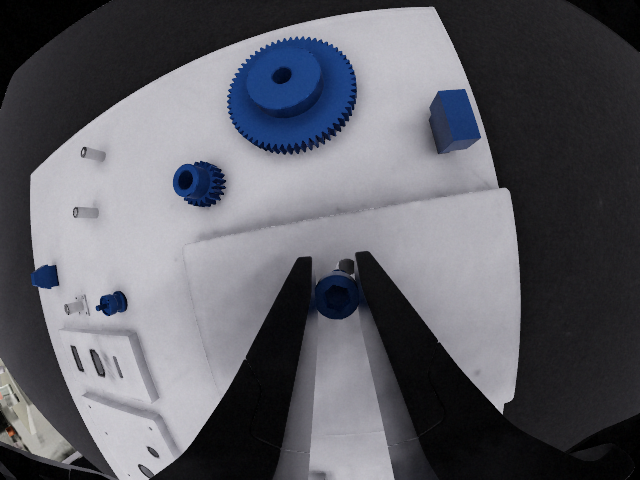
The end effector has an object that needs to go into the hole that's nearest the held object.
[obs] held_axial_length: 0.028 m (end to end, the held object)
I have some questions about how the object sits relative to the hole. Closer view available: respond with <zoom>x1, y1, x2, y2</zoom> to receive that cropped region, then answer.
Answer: <zoom>290, 250, 390, 350</zoom>
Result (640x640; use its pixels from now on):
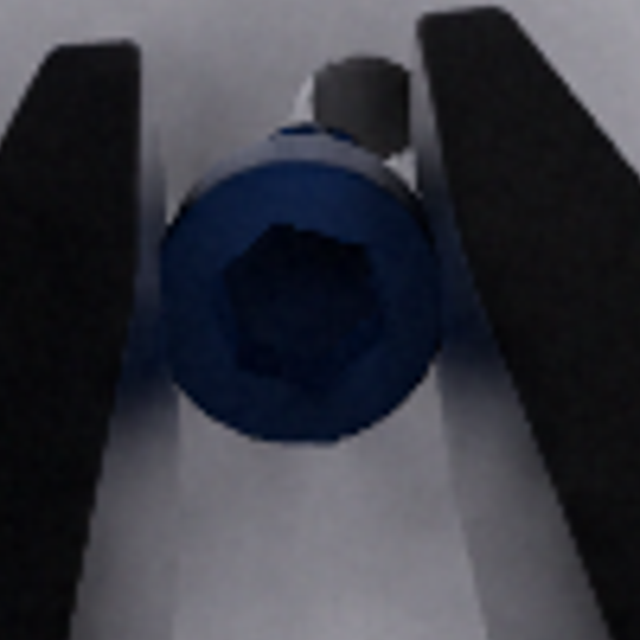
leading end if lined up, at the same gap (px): [356, 146]
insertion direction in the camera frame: [0.15, -0.04, 0.99]
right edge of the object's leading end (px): [380, 191]
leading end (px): [310, 191]
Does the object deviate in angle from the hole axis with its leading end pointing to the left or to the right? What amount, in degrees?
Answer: 4 degrees left
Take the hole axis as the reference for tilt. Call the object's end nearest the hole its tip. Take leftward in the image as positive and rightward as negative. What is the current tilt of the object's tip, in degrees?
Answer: 4°
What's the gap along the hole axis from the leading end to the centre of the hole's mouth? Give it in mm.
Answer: Hard to tell when looking along the axis: about 4 to 15 mm. A look from the side would help.
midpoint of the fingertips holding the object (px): [268, 100]
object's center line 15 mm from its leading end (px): [304, 244]
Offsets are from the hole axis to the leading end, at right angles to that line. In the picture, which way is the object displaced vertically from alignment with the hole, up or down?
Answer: Down
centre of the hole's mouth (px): [363, 128]
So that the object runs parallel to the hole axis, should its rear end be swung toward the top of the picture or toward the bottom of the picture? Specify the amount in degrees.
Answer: 1 degree down
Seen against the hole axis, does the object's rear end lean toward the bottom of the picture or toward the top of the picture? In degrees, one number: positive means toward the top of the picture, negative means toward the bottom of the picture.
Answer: 1
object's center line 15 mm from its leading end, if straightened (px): [284, 247]
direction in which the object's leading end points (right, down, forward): [0.09, -0.03, 1.00]
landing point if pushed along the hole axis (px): [319, 169]
